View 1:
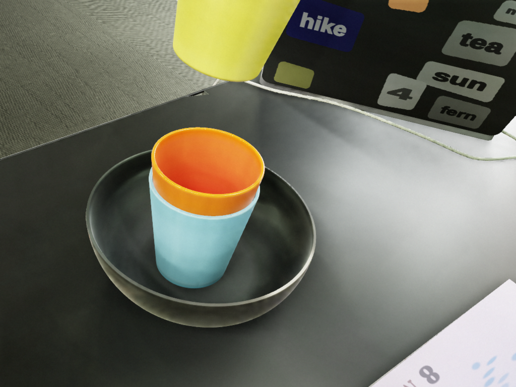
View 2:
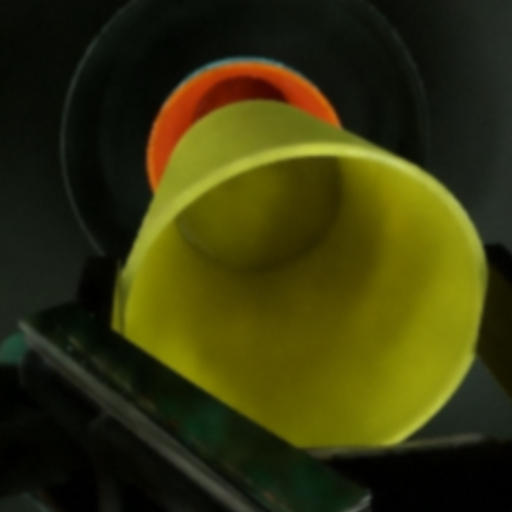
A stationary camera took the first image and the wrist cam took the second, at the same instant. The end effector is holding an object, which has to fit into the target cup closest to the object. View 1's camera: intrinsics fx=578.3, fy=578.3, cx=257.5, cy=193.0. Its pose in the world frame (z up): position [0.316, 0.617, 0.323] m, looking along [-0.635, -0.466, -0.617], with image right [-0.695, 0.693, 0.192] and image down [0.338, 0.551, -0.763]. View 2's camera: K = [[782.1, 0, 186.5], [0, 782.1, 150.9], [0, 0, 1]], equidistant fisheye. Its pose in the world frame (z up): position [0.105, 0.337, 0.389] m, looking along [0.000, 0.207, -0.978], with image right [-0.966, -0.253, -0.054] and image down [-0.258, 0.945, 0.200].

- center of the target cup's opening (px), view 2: (247, 162)
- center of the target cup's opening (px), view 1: (209, 159)
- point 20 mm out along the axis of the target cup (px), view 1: (213, 135)
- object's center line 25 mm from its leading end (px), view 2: (267, 220)
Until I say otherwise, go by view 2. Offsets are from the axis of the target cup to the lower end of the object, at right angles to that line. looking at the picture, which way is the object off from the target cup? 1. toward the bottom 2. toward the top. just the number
2
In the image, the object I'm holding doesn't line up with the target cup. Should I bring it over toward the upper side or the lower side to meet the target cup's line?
lower
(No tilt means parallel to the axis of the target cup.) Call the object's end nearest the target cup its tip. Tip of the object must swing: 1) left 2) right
2
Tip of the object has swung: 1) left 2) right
1
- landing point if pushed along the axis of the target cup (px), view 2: (249, 142)
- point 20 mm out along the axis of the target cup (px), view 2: (248, 173)
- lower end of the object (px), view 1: (216, 59)
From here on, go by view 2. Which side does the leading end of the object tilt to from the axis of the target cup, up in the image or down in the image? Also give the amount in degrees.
up, 5.8 degrees
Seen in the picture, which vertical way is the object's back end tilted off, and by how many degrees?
Down, 5.8°
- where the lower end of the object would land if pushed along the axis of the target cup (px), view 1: (200, 153)
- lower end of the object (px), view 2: (255, 188)
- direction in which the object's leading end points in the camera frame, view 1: [-0.33, 0.76, 0.57]
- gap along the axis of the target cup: 71.7 mm
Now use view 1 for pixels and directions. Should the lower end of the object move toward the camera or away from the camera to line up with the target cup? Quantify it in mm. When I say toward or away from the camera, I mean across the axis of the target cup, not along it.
toward, 4.4 mm
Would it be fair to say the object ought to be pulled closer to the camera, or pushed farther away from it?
pulled
